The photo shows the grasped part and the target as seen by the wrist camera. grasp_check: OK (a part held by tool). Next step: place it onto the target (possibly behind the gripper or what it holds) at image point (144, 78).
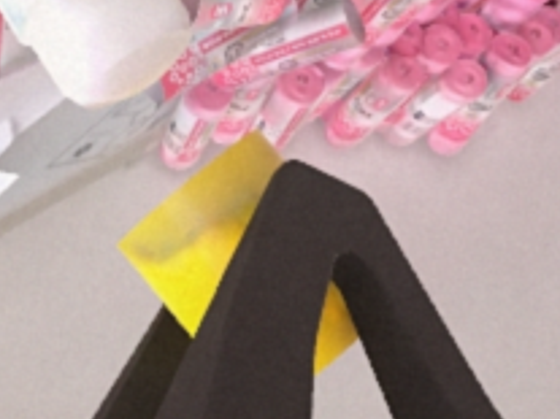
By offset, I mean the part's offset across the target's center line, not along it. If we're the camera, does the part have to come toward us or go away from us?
toward us
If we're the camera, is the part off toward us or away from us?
away from us
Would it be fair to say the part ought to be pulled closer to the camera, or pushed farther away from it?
pulled
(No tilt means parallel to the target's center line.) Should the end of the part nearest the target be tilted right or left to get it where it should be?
right
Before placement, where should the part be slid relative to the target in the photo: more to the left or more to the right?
It should be slid more to the right.
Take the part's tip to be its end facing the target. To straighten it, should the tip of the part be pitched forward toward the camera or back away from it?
The tip should be pitched back away from the camera.
